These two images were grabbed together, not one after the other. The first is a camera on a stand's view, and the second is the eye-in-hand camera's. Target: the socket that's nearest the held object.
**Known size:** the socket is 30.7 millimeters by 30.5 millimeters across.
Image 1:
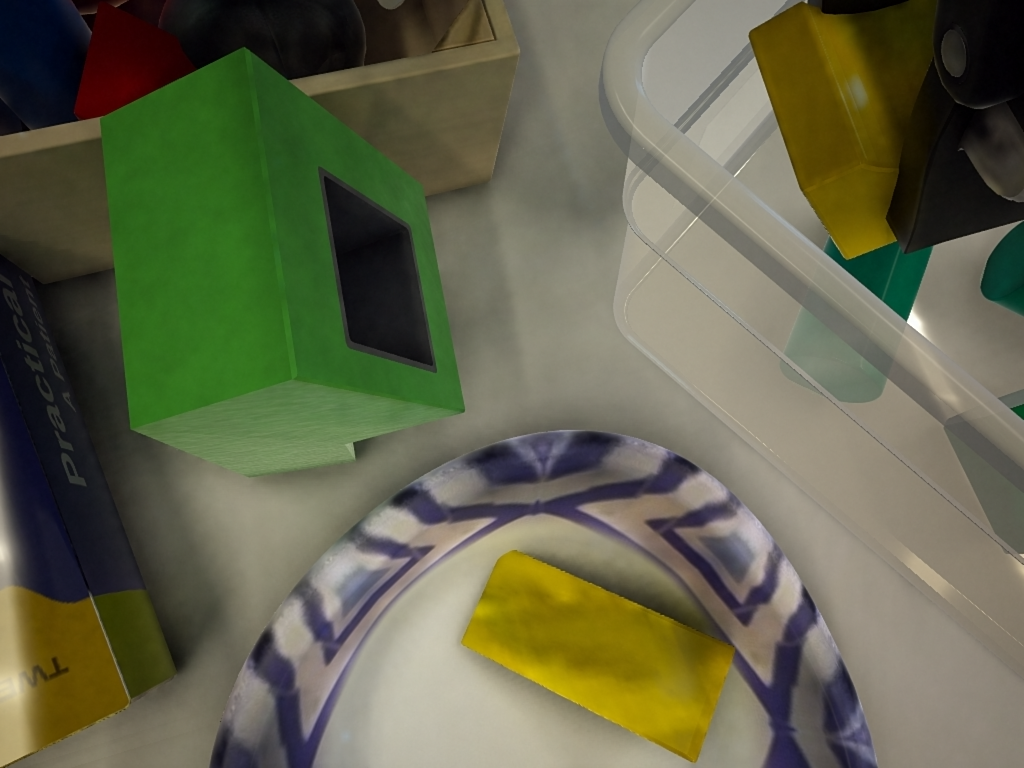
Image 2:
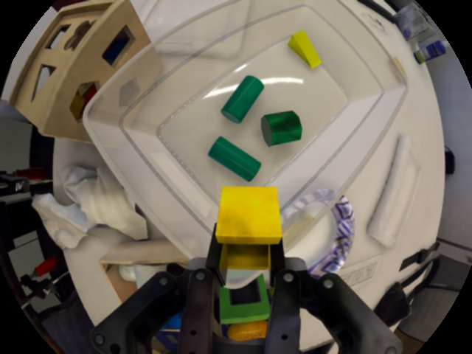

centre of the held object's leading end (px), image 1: [798, 153]
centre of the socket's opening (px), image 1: [382, 278]
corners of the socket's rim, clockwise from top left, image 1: [323, 174], [408, 229], [433, 366], [350, 341]
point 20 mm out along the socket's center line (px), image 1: [478, 245]
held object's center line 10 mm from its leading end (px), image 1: [862, 122]
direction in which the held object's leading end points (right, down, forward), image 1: [-0.81, 0.32, 0.50]
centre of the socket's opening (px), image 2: [244, 290]
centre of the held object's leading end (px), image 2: [247, 251]
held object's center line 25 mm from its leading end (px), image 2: [248, 238]
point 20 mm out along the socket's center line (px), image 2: [244, 284]
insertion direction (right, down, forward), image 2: [0.01, 0.84, 0.54]
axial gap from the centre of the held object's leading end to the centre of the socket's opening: 75.4 mm
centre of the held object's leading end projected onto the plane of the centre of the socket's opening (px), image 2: [244, 287]
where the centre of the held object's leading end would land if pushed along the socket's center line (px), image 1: [395, 289]
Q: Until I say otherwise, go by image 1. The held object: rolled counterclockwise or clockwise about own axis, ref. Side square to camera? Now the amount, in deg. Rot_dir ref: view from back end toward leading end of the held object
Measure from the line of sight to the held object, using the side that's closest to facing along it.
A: 31° clockwise
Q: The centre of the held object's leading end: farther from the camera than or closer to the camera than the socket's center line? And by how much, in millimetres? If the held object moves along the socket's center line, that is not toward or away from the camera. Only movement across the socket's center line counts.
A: 3.5 mm farther
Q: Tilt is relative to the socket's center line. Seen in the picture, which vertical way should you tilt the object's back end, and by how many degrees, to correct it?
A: Down, 7°
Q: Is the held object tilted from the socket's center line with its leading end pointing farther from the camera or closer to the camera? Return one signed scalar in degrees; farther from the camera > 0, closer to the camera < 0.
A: +10
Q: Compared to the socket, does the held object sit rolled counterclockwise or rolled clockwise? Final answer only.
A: clockwise
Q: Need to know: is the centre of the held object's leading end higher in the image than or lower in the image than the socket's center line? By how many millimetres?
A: 2.7 mm lower
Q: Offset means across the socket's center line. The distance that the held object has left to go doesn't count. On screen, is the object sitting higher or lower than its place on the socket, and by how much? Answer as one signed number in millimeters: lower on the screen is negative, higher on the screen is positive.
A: -2.7 mm
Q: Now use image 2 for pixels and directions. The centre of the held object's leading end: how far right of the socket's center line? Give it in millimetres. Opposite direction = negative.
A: +0.3
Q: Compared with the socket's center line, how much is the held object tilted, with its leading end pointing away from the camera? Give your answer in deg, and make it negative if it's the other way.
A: +13
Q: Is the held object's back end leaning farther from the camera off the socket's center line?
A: no
